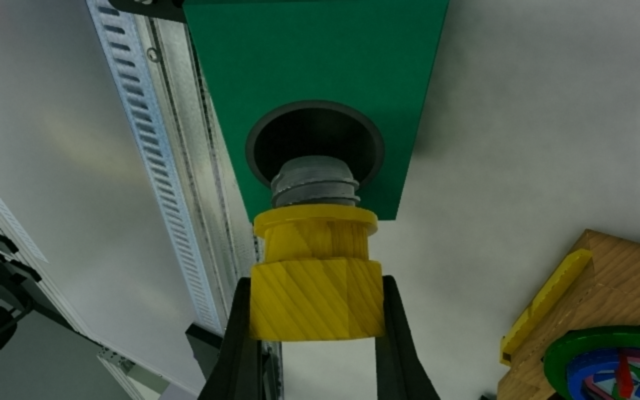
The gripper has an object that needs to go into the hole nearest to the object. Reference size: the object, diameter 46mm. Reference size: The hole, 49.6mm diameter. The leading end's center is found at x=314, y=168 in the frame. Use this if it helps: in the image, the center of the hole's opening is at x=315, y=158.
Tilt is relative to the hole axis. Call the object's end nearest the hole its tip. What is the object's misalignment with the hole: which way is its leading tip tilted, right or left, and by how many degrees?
Left, 2 degrees
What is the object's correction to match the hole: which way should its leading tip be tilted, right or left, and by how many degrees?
Right, 2 degrees
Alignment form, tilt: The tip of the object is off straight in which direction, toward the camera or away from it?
The tip is off straight by 22° toward the camera.
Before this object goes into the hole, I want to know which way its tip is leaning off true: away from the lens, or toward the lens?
Toward the lens
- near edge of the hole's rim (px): x=315, y=107
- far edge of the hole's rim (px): x=314, y=196
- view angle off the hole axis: 44 degrees
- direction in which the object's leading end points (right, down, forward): [-0.02, -0.95, 0.30]
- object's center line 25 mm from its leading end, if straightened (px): x=314, y=220
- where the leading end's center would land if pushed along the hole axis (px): x=314, y=158
